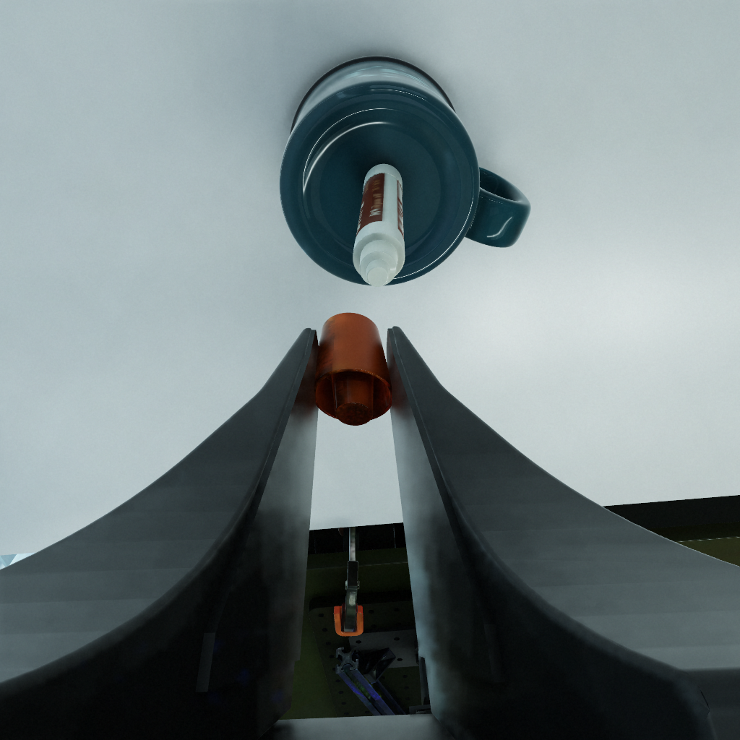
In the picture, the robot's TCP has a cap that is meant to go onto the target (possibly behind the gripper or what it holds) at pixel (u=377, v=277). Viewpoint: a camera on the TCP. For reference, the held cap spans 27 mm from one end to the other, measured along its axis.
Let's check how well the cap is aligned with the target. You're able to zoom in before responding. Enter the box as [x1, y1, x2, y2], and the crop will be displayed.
[270, 250, 480, 460]
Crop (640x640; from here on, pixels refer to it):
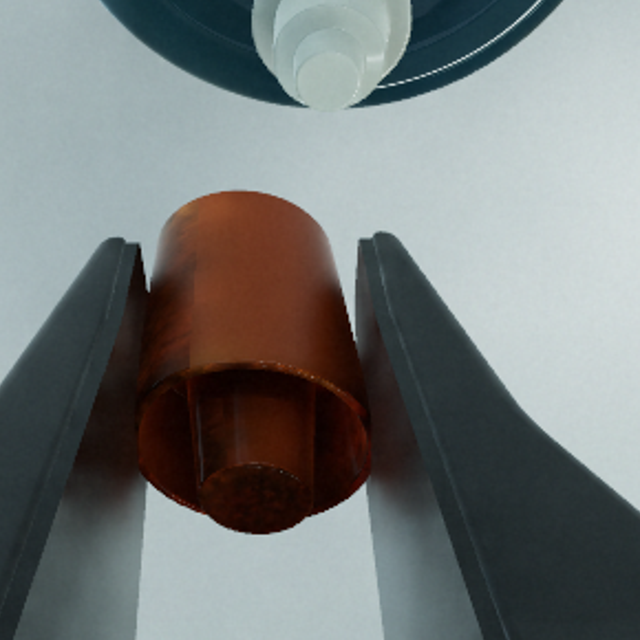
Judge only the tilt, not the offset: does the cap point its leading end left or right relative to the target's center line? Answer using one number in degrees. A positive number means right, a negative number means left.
1
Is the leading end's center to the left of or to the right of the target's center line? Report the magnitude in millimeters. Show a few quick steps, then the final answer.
Leading end at (245, 254), target at (328, 83)
Gap along the axis ≈ 31.2 mm
Pushed straight on, it lands at (250, 100)
Its miss has a component of 78.5 px left
Scale that way ≈ 10.1 px/mm
Offset = 78.5 / 10.1 = 7.8 mm
Final answer: 7.8 mm left
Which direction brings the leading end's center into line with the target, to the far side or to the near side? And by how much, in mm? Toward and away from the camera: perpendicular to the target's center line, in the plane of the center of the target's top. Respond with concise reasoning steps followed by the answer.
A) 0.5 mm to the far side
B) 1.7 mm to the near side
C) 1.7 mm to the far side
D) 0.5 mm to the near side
Leading end at (245, 254), target at (328, 83)
Gap along the axis ≈ 31.2 mm
Pushed straight on, it lands at (250, 100)
Its miss has a component of 16.0 px to the far side
Scale that way ≈ 9.33 px/mm
Offset = 16.0 / 9.33 = 1.7 mm
Final answer: B
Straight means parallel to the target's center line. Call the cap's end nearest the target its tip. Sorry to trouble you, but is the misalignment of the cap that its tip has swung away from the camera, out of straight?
No
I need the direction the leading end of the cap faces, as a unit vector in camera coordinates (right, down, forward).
[0.00, -0.73, 0.69]
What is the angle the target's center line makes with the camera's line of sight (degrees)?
24
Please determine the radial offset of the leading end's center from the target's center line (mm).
8.0
